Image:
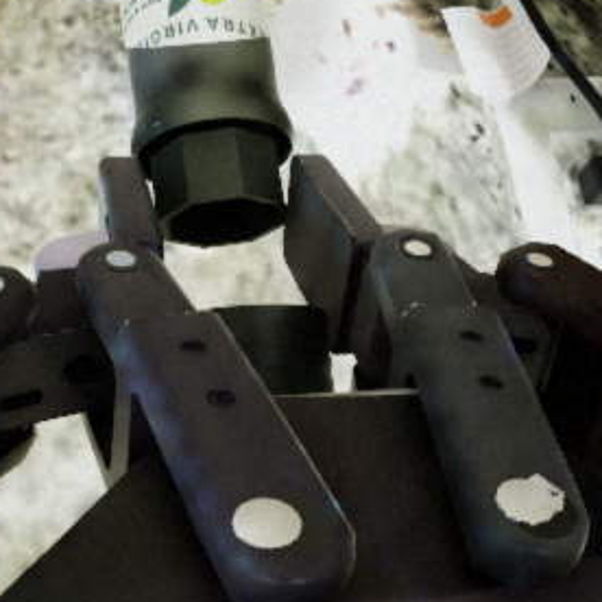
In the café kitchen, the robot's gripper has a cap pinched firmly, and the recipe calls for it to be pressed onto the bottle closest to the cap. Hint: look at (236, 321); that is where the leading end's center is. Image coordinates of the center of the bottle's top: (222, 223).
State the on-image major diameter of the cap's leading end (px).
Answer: 185 px
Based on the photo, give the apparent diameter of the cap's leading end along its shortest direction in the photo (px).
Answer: 28 px
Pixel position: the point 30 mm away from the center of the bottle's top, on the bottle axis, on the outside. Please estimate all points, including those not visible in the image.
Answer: (240, 379)
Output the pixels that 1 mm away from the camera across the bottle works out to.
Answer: 2.0
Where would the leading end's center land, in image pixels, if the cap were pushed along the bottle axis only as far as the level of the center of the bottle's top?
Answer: (221, 197)
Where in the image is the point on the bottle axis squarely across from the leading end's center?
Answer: (236, 340)
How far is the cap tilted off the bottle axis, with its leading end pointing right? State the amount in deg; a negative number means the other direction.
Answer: 2
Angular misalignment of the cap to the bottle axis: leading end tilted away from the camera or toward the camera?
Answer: Toward
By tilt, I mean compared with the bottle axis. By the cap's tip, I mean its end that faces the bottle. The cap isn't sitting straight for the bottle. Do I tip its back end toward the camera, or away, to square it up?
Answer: Toward
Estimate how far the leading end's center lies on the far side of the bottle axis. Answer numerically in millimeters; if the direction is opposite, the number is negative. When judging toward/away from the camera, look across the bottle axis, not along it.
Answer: -11.9
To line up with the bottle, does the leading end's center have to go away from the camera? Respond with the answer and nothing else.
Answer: Yes
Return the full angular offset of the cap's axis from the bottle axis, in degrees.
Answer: 8°
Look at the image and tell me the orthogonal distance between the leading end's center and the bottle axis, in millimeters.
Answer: 11.9 mm
